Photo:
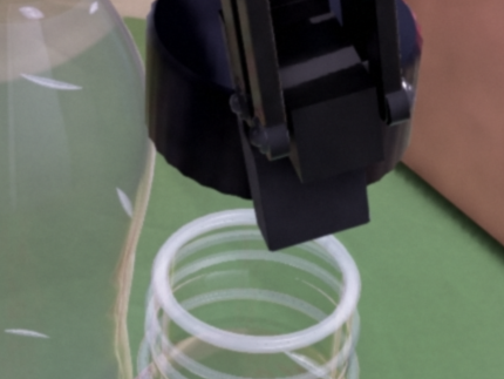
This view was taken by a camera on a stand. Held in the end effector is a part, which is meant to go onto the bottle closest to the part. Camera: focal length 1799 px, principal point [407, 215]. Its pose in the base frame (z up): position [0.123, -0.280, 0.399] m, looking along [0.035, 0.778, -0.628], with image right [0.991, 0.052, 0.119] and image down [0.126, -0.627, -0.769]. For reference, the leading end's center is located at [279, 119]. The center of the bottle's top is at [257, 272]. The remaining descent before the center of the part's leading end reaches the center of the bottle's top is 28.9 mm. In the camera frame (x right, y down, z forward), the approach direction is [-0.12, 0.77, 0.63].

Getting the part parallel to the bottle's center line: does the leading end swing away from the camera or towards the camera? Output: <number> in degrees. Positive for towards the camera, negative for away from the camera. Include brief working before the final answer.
If it were straight, the part would be seen about 54° from end-on
It's seen about 54° from end-on
Its top leans 54 - 54 = 0°
=> 0
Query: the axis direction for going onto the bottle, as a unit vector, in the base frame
[0.00, 0.00, -1.00]
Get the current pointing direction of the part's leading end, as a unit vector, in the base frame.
[0.02, 0.00, -1.00]
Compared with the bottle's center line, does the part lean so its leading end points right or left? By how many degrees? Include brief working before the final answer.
Leading end at [279, 119]
10 mm back along its center line: [282, 65]
If it were straight, that would be at [284, 65]
The difference has a component of 1.3 px left
At about 6.78 px/mm, that's 1.3 / 6.78 = 0.2 mm
Its top leans asin(0.2 / 10) = 1° that way, so its leading end points right
=> Right, 1 deg
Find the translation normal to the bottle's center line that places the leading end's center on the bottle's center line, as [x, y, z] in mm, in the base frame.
[-1.1, -2.4, 0.0]
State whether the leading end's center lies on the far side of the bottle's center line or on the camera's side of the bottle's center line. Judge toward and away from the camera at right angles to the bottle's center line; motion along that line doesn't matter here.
Far side
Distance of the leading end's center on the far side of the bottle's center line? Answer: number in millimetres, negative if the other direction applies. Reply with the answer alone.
2.3
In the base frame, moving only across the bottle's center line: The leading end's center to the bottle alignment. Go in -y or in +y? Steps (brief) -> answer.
Move right ≈ -1.3 mm, along [1.00, 0.06, 0.00]
Move away from the camera ≈ -2.3 mm, along [-0.06, 1.00, 0.00]
y: -1.3 × 0.06 + -2.3 × 1.0 = -2.4 mm
=> -y
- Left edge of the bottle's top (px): [151, 263]
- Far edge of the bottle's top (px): [263, 206]
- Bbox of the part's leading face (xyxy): [145, 45, 411, 203]
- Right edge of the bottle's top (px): [361, 281]
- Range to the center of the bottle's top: 29.0 cm
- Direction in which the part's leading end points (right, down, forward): [-0.10, 0.77, 0.63]
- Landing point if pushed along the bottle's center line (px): [265, 263]
